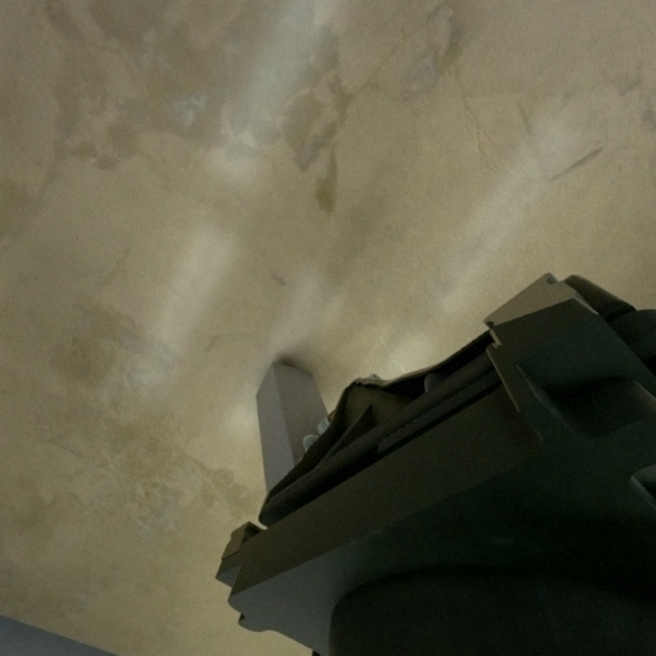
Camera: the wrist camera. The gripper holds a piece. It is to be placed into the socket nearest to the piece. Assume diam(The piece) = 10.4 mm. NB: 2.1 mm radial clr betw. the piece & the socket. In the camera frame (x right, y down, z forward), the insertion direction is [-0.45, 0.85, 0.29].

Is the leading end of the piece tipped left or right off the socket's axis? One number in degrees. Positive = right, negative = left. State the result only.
-14
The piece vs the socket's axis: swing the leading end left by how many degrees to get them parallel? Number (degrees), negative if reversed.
-14
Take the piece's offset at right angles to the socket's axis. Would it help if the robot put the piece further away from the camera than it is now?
No
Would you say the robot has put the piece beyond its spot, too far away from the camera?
Yes
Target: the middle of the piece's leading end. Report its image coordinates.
[324, 432]
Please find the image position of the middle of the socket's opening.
[317, 446]
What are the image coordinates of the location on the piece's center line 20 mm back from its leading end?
[349, 409]
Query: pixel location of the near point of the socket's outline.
[312, 454]
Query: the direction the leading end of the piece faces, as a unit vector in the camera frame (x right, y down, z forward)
[-0.65, 0.71, 0.27]
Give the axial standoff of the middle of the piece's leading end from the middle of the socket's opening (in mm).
4.7
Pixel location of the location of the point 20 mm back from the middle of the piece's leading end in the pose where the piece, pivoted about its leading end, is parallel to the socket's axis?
[341, 404]
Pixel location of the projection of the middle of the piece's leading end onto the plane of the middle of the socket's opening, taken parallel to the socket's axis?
[320, 439]
